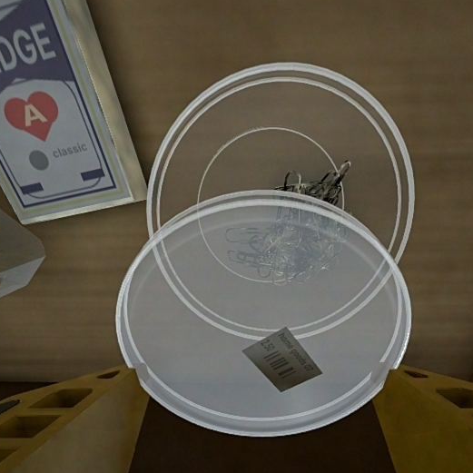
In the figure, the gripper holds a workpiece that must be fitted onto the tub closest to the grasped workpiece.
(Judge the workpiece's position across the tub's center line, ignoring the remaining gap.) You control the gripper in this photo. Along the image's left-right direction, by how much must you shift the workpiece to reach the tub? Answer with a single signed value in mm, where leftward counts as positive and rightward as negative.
-10.0 mm
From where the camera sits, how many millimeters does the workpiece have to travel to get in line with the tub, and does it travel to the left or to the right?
10.0 mm, to the right
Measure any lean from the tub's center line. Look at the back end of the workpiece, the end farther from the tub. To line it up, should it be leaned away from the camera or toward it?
Toward it
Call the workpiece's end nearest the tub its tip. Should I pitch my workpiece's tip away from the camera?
Yes.
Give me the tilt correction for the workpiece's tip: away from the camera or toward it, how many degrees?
Away from the camera, 4.6°
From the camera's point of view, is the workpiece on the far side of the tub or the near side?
The far side
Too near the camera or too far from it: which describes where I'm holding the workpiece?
Too far from it.
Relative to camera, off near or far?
Far
